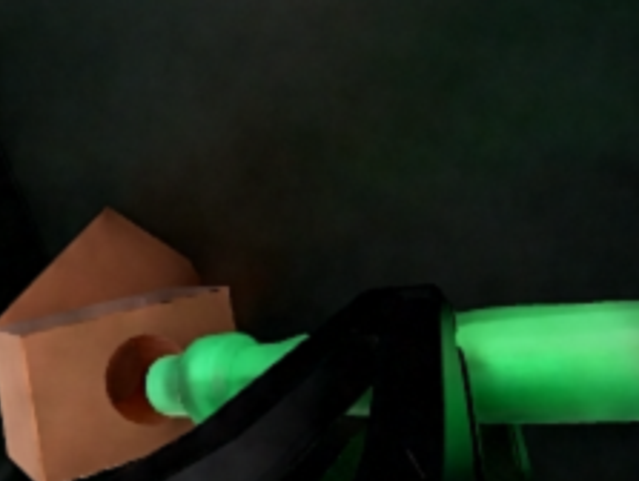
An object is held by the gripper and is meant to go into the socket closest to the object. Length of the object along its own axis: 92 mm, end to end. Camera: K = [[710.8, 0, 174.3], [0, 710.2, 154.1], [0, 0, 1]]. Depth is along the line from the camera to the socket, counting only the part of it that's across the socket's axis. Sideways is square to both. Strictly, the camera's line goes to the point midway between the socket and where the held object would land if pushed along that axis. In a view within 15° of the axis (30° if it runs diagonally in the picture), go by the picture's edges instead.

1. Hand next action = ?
Swing the object's tail end 12 degrees down in the image and 17 degrees towards the camera, pivoting on its leading end. Move the object 0.9 mm away from the camera. Then slide it straight in.
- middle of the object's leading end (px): (166, 385)
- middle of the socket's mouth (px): (150, 379)
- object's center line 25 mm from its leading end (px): (264, 381)
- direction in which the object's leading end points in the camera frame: [-0.70, 0.25, 0.67]
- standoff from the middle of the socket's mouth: 10.8 mm
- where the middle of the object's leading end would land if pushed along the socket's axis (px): (146, 379)
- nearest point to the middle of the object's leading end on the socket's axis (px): (171, 385)
